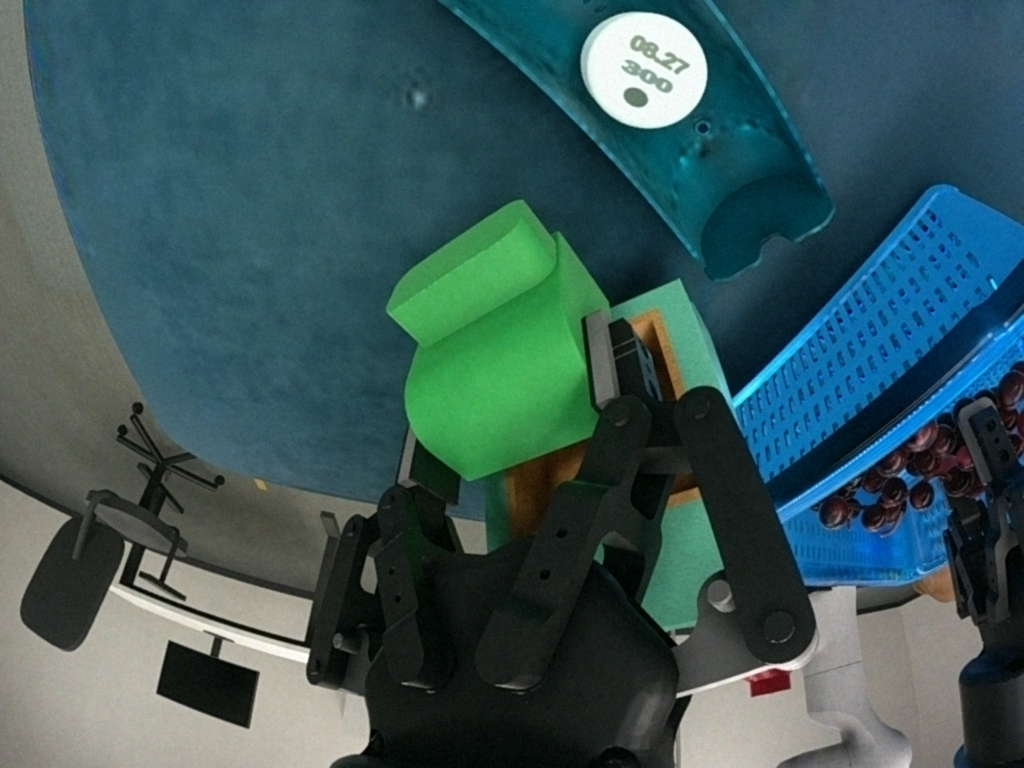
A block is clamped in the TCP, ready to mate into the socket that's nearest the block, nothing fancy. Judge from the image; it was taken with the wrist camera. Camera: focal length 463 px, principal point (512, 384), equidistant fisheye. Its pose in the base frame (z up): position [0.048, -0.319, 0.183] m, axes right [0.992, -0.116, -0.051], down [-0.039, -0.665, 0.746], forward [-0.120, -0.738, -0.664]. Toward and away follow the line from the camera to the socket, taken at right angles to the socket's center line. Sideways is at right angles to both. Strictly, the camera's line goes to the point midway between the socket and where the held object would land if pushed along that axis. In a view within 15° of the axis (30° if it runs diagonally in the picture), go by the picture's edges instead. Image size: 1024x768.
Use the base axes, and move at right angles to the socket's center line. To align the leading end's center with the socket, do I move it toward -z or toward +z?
+z
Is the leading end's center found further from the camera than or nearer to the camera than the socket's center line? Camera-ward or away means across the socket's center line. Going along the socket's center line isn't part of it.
Further
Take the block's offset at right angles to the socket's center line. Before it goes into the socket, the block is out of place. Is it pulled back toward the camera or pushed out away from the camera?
Pushed out
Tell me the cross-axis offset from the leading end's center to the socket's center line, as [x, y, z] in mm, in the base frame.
[11.3, 2.0, 14.7]
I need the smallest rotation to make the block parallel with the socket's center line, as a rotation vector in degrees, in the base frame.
[13, 7, -3]
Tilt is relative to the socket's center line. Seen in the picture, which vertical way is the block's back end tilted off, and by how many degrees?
Up, 6.6°
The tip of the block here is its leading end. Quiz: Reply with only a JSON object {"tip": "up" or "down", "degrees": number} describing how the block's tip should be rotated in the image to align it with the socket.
{"tip": "up", "degrees": 6.6}
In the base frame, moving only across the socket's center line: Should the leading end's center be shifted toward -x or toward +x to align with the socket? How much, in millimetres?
+x, 11 mm
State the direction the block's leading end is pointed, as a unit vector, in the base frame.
[0.49, -0.87, 0.05]
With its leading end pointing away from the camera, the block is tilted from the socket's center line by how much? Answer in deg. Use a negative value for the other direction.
-14.2
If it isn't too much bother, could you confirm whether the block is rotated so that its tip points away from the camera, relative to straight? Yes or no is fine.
No
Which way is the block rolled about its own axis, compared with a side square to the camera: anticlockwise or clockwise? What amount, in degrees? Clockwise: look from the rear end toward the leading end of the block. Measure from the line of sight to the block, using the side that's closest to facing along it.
Clockwise, 29.4°
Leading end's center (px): (542, 386)
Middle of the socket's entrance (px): (588, 425)
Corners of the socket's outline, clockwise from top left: (505, 379), (651, 318), (699, 486), (518, 535)
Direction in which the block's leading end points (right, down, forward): [0.58, 0.60, 0.55]
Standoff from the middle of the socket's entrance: 12 mm
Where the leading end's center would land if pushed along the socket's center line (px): (557, 399)
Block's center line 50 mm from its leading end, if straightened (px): (458, 318)
